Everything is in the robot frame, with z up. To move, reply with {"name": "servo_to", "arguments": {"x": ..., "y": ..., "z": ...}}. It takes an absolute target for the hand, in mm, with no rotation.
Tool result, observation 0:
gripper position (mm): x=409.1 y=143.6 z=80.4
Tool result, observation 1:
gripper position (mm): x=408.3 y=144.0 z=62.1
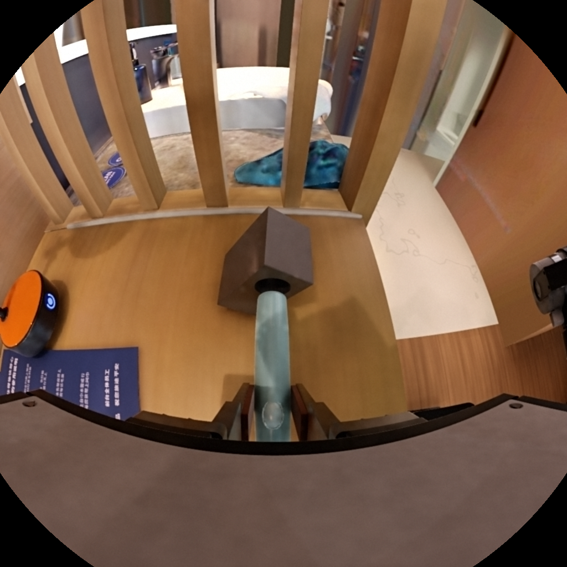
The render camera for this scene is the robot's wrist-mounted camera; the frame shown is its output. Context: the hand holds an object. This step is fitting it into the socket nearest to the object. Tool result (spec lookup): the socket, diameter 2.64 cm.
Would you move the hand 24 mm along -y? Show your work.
Now at x=408.3 y=144.0 z=62.1
Move by x=0.0 y=-24.0 z=0.0
x: 408.3 + 0.0 = 408.3
y: 144.0 - 24.0 = 120.0
z: 62.1 + 0.0 = 62.1
Answer: {"name": "servo_to", "arguments": {"x": 408.3, "y": 120.0, "z": 62.1}}
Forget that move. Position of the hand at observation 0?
x=409.1 y=143.6 z=80.4
